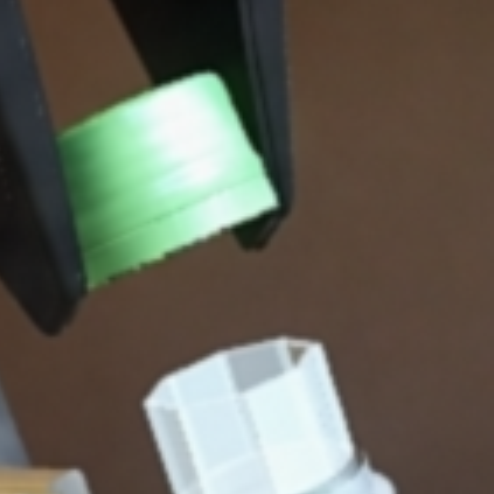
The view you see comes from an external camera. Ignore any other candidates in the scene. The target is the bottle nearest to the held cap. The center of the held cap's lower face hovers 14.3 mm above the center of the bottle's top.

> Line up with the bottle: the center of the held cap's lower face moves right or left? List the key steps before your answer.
Bottom at (173, 252), bottle at (232, 373)
Gap along the axis ≈ 14.3 mm
Pushed straight on, it lands at (211, 369)
Its miss has a component of 18.3 px left
Scale that way ≈ 8.94 px/mm
Offset = 18.3 / 8.94 = 2.0 mm
So: right
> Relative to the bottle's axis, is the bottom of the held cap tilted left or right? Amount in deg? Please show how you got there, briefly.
Bottom at (173, 252)
10 mm back along its center line: (137, 169)
If it were straight, that would be at (146, 167)
The difference has a component of 8.8 px left
At about 9.03 px/mm, that's 8.8 / 9.03 = 1.0 mm
Its back end leans asin(1.0 / 10) = 6° that way, so its bottom points right
So: right, 6°
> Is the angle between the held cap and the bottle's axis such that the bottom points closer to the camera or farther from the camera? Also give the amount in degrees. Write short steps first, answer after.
If it were straight, the held cap would be seen about 78° from end-on
It's seen about 90° from end-on
Its back end leans 90 - 78 = 12° farther from the camera, so its bottom points closer to the camera
So: closer, 12°
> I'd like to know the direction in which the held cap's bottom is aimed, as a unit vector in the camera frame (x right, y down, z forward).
[0.40, 0.92, 0.02]
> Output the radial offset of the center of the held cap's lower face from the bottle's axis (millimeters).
4.6 mm
